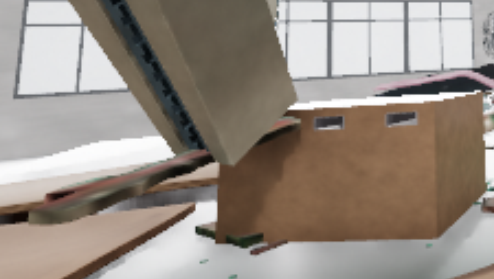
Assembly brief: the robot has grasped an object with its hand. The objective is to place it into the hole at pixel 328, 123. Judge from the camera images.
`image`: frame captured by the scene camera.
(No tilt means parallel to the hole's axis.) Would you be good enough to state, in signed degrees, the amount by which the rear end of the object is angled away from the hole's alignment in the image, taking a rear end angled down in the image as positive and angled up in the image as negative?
+7°

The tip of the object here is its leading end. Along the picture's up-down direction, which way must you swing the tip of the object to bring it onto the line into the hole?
Downward

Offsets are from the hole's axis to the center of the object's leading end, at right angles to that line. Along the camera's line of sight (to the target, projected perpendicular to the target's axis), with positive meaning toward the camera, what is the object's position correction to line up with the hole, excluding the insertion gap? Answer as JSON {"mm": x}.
{"mm": 8}

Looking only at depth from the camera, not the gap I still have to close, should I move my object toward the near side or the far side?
Toward the near side.

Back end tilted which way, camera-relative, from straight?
Away from the camera.

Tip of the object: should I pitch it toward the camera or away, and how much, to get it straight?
Away, 3°

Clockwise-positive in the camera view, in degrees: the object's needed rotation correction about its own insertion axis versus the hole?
-10°

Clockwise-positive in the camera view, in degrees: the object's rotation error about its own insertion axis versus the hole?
10°

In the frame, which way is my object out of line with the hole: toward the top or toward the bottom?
top
